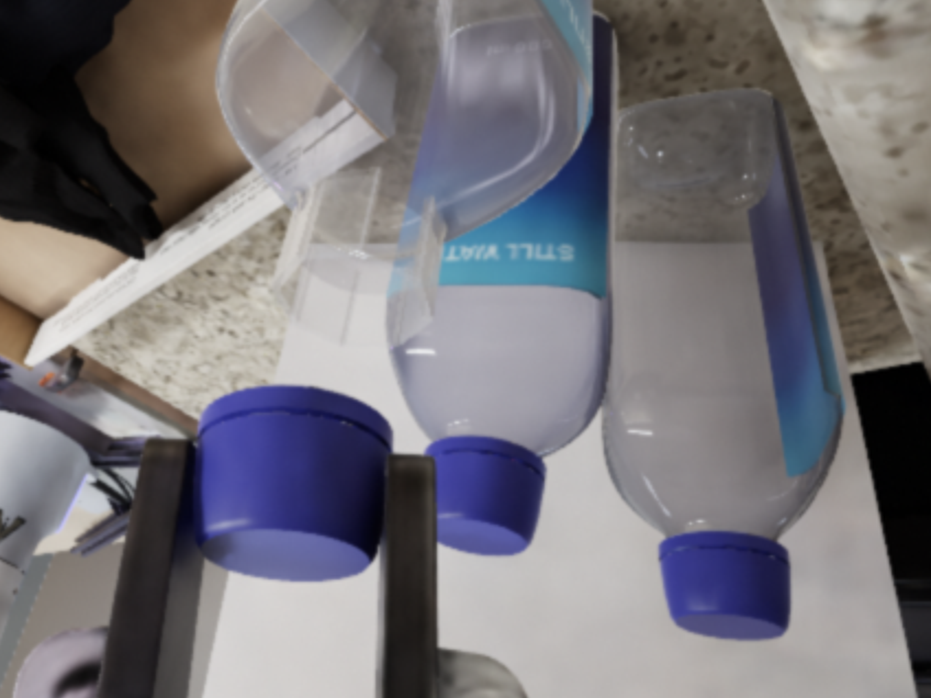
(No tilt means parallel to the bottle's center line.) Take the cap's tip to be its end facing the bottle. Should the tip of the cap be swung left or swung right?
It should be swung right.

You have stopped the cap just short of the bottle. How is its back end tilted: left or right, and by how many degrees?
Right, 8°

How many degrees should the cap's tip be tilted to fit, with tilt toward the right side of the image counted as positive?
8°

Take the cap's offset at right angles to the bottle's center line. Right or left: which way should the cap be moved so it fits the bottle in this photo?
right

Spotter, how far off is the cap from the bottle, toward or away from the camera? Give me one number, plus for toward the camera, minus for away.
-14.4 mm

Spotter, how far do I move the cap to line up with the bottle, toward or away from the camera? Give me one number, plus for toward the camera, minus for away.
+14.4 mm
